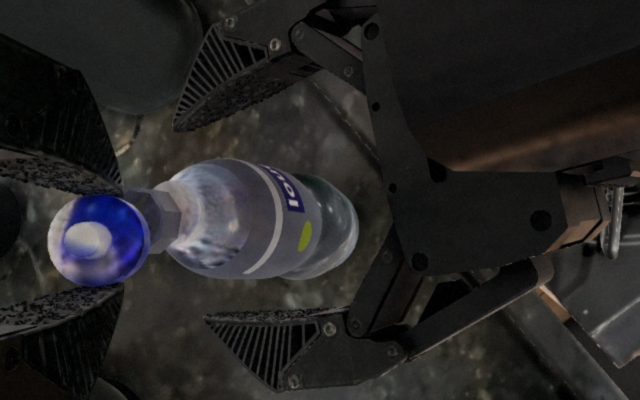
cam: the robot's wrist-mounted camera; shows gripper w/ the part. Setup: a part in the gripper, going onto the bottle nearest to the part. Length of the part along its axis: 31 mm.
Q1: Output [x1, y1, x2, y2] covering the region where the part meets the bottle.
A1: [0, 120, 270, 390]
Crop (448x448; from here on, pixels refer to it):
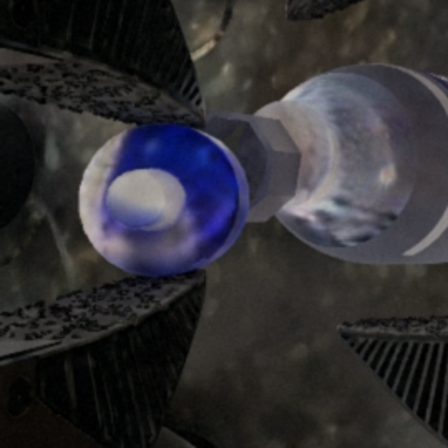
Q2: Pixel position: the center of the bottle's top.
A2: (223, 165)
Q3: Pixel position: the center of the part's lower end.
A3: (175, 199)
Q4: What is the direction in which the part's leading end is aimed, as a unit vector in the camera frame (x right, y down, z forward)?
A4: [-0.12, 0.07, 0.99]
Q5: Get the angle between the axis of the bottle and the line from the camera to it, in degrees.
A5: 33.4
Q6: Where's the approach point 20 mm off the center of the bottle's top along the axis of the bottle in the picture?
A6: (164, 160)
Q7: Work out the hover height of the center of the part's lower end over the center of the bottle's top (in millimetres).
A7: 7.9
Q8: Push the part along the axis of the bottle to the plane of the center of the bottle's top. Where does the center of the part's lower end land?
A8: (198, 200)
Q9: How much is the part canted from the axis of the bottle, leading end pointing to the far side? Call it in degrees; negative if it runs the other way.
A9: +23.2
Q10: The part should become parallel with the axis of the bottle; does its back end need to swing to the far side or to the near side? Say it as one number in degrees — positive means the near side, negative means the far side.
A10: -23.2
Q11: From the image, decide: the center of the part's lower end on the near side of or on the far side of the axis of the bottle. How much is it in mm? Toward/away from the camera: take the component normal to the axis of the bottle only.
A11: 5.6 mm to the far side
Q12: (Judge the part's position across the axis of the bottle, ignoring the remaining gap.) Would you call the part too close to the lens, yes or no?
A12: No
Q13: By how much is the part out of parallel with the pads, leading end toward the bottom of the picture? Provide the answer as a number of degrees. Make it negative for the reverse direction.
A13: +0.3
